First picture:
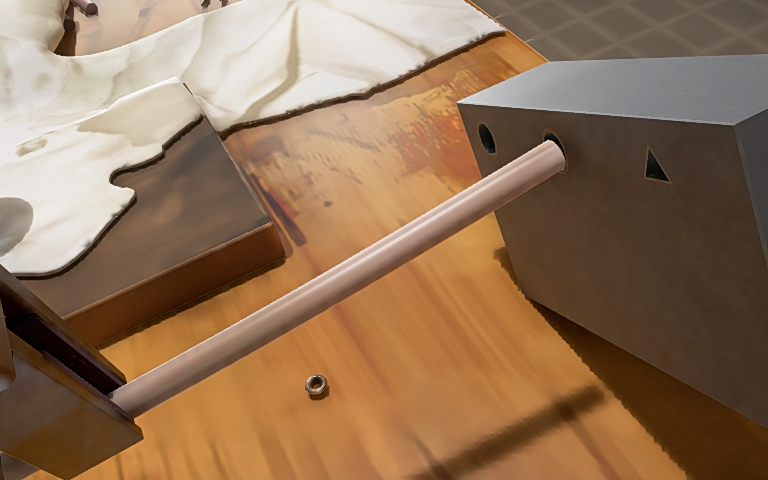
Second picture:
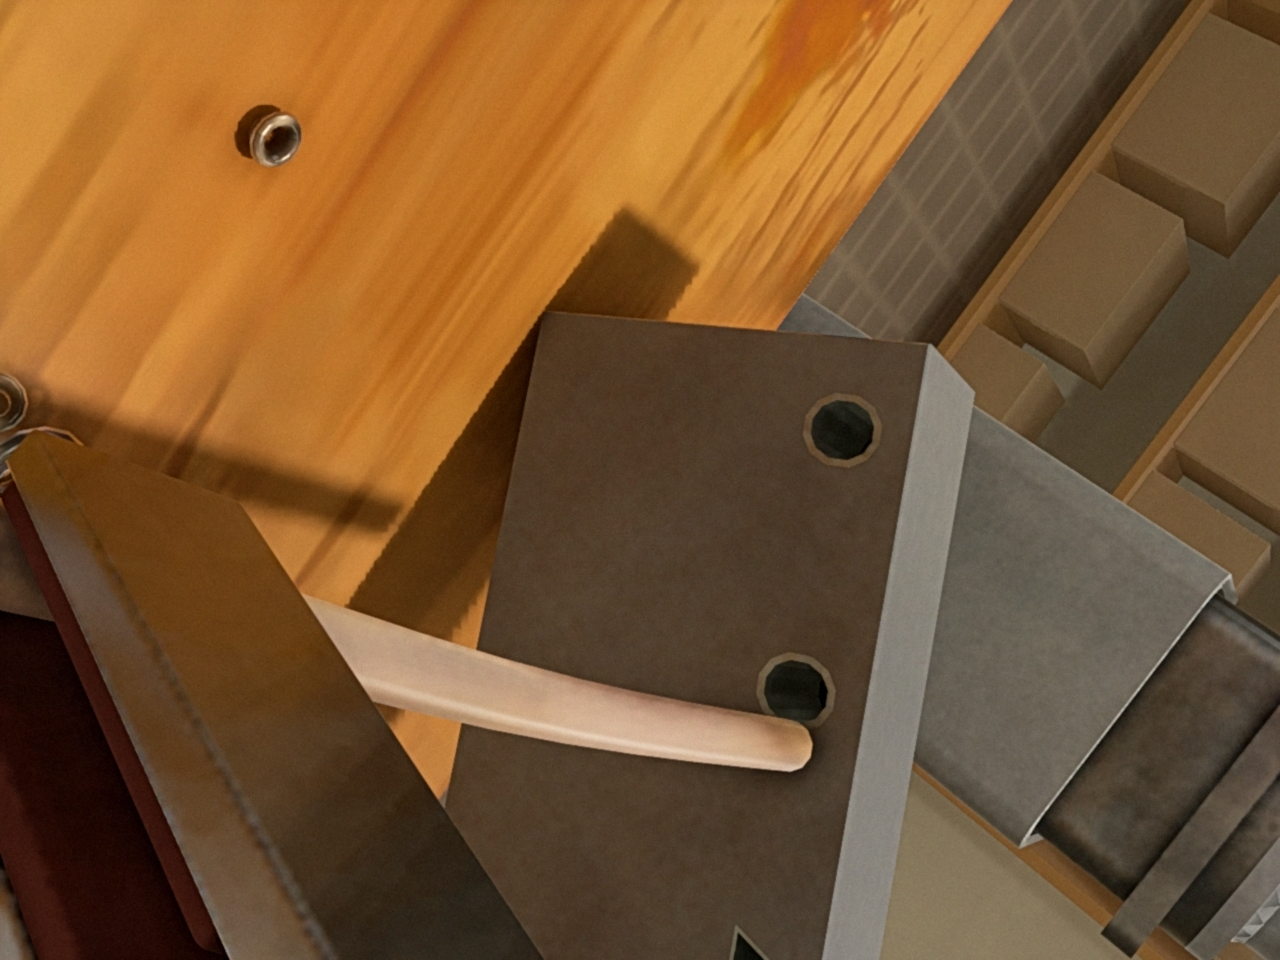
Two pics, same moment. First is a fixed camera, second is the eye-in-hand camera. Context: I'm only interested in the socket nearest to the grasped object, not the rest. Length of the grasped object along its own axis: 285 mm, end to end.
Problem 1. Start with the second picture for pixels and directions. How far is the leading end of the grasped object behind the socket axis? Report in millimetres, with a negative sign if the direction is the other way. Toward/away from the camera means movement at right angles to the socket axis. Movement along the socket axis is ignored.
-0.2
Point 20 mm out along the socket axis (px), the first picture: [495, 179]
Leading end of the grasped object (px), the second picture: [789, 745]
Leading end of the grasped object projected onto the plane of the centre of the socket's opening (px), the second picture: [796, 745]

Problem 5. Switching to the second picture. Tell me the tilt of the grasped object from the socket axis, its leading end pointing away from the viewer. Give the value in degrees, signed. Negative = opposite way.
-5

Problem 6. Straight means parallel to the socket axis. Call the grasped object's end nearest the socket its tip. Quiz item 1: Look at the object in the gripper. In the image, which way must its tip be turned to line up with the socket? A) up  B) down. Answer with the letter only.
A

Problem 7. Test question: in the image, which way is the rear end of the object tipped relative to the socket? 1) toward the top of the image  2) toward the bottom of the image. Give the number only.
1
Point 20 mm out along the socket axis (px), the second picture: [756, 688]
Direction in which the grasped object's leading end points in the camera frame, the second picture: [0.50, 0.22, 0.84]
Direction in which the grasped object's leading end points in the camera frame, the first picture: [0.86, -0.49, 0.13]
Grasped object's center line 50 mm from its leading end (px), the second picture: [644, 726]
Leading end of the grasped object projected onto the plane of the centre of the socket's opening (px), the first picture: [569, 148]
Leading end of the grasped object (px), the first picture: [557, 153]
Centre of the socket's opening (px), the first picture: [554, 151]
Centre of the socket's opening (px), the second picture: [795, 691]

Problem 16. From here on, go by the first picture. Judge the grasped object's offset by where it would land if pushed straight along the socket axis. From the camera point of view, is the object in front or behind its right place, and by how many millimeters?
In front, 9.1 mm

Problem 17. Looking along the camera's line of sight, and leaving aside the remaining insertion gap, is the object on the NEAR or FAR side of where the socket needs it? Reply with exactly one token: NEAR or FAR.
NEAR
